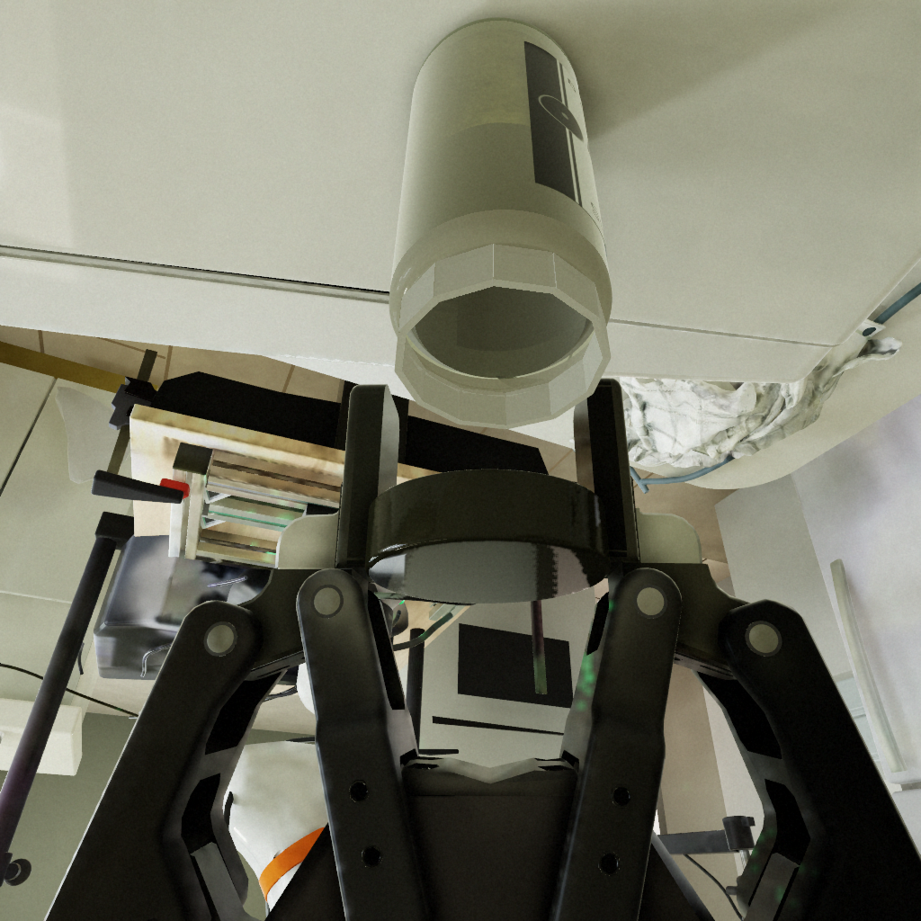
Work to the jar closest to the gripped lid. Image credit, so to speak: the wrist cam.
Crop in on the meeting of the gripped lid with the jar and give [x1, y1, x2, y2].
[260, 170, 700, 610]
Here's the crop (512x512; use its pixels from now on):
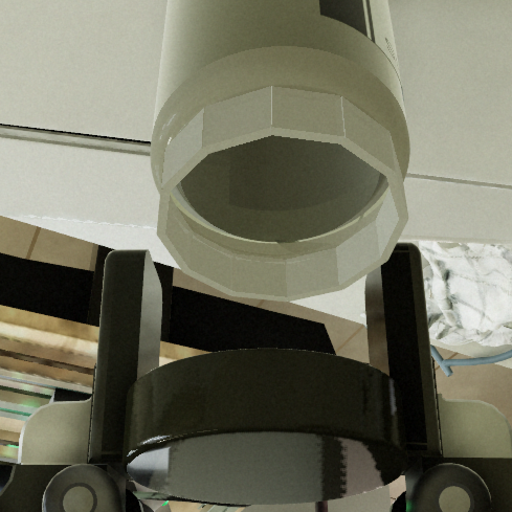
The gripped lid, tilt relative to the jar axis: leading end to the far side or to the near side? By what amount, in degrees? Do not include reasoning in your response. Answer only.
Near side, 9°
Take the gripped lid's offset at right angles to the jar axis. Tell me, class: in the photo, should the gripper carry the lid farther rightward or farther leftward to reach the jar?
It should carry it farther rightward.
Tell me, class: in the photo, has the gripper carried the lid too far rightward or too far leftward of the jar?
It has carried it too far leftward.
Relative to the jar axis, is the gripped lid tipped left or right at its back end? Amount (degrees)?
0°
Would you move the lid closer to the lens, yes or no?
Yes
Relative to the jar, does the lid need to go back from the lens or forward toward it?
Forward toward the lens, 22 mm.
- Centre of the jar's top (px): (280, 226)
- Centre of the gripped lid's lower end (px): (263, 403)
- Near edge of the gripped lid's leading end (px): (260, 347)
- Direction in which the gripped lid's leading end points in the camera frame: [0.00, -0.90, 0.43]
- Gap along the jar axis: 19 mm
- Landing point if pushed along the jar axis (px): (262, 309)
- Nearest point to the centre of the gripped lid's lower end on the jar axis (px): (282, 327)
